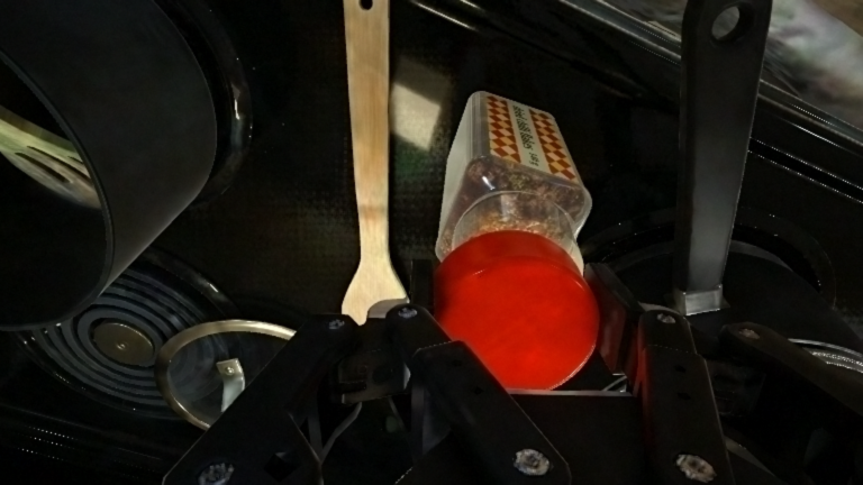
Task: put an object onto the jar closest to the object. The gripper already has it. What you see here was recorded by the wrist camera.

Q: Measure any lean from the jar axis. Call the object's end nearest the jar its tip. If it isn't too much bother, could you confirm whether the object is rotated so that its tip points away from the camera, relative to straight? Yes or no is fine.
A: Yes
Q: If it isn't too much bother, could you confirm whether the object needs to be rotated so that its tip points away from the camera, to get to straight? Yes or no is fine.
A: No
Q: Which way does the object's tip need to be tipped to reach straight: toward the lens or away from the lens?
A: Toward the lens, by 9.2°.
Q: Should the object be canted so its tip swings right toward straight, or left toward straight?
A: Right
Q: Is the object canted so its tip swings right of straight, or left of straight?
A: Left
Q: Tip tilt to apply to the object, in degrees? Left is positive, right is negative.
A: -6.3°
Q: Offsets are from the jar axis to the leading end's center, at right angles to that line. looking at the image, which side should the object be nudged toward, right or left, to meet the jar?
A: right
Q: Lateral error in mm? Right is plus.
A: -5.5 mm
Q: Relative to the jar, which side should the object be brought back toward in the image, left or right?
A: Right
